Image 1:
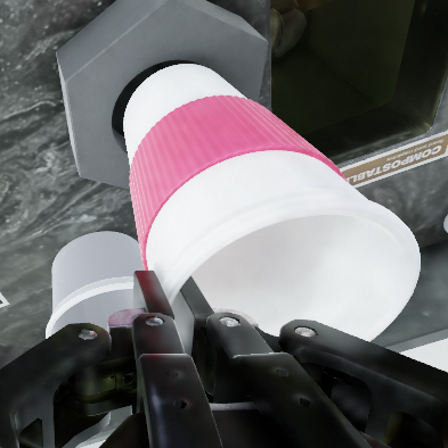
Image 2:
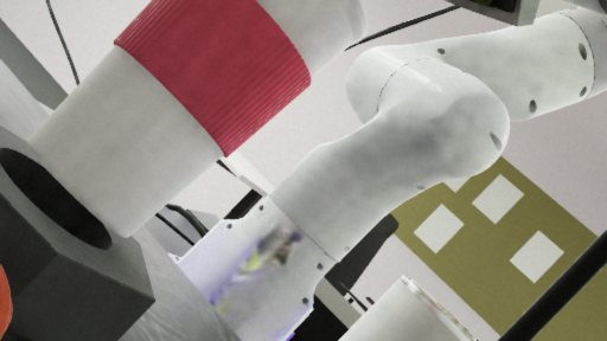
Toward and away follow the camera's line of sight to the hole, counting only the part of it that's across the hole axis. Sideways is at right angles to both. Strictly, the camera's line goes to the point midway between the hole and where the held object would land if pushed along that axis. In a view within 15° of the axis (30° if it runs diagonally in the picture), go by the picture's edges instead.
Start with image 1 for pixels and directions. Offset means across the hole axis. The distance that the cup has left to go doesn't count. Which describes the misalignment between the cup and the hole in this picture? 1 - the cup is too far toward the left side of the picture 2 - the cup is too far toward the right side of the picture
2
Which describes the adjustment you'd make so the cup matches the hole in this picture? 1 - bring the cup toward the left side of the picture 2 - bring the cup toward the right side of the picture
1
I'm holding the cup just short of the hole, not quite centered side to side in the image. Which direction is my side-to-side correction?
Leftward.
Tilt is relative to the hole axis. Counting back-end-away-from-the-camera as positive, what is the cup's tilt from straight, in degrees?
-8 degrees
